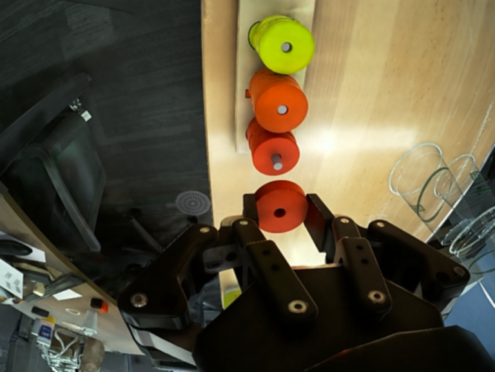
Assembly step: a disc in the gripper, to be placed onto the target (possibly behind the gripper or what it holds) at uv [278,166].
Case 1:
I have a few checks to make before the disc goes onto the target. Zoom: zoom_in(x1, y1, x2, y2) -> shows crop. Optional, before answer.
zoom_in(220, 140, 320, 240)
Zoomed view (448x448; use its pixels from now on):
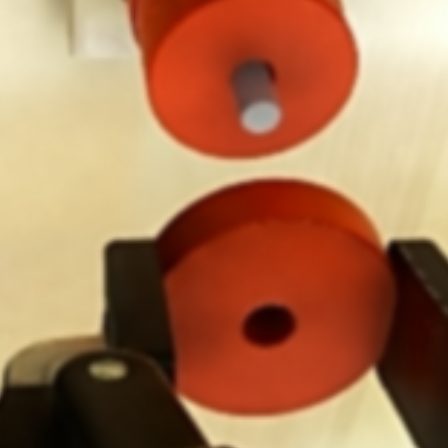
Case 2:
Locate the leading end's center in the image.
(263, 281)
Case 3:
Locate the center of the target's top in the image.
(261, 118)
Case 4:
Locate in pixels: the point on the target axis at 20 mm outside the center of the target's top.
(286, 201)
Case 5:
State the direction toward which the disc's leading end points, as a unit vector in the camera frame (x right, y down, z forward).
[-0.05, -0.56, 0.83]
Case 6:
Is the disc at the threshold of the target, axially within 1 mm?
No
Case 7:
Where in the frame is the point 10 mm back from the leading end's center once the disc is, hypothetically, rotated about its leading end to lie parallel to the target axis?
(276, 332)
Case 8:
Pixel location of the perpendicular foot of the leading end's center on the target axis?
(299, 248)
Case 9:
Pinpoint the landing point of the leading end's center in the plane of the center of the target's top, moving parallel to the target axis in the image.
(229, 149)
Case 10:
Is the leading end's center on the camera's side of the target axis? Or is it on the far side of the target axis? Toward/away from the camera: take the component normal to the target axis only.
Far side
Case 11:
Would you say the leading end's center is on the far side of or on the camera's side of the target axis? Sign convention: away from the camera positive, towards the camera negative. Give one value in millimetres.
4.8
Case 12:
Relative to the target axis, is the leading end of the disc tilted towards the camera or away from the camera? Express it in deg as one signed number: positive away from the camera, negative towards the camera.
10
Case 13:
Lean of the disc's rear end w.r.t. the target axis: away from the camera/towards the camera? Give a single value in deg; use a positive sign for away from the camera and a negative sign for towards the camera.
-10
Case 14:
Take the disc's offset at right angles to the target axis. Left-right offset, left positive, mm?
6.4 mm
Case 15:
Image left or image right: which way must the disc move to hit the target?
Image right
